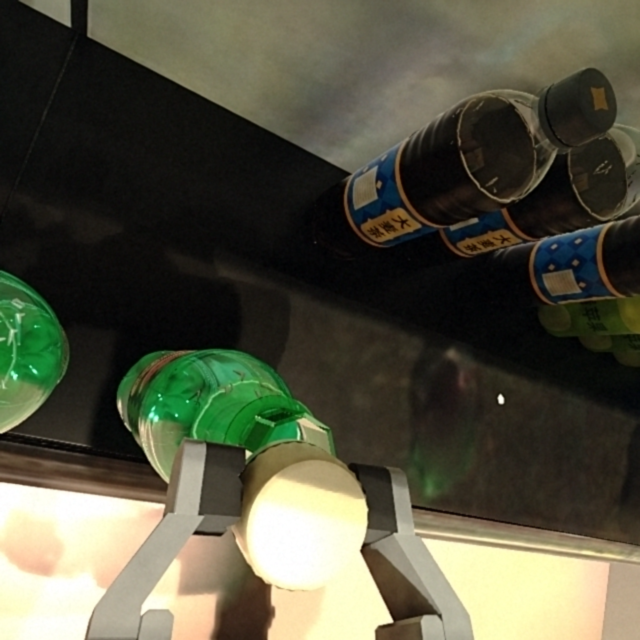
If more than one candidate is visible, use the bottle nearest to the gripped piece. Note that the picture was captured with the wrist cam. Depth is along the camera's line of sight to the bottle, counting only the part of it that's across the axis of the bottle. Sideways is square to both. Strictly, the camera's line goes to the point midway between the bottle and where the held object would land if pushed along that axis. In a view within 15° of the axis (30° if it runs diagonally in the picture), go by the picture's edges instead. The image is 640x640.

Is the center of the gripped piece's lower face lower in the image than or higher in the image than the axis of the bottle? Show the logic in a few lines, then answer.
Leading end at [286, 498], bottle at [297, 458]
Gap along the axis ≈ 7.4 mm
Pushed straight on, it lands at [275, 491]
Its miss has a component of 39.0 px down in the image
Scale that way ≈ 3.81 px/mm
Offset = 39.0 / 3.81 = 10.2 mm
Final answer: lower
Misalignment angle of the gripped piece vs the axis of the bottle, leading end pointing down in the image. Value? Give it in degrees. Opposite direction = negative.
-5
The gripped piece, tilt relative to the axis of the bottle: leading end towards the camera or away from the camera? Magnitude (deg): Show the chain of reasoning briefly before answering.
Leading end at [286, 498]
10 mm back along its center line: [298, 511]
If it were straight, that would be at [302, 510]
The difference has a component of 3.5 px towards the camera
At about 3.67 px/mm, that's 3.5 / 3.67 = 1.0 mm
Its rear end leans asin(1.0 / 10) = 6° that way, so its leading end points away from the camera
Final answer: 6° away
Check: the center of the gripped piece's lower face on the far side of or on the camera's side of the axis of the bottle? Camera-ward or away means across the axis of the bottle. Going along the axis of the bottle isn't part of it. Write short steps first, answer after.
Leading end at [286, 498], bottle at [297, 458]
Gap along the axis ≈ 7.4 mm
Pushed straight on, it lands at [275, 491]
Its miss has a component of 3.7 px towards the camera
Scale that way ≈ 3.25 px/mm
Offset = 3.7 / 3.25 = 1.1 mm
Final answer: camera's side
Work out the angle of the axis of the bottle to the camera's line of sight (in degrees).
27
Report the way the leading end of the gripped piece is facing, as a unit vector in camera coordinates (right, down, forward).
[-0.34, 0.05, 0.94]
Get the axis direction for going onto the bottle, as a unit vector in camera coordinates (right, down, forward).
[-0.46, 0.07, 0.89]
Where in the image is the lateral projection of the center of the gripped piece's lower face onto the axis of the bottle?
[308, 464]
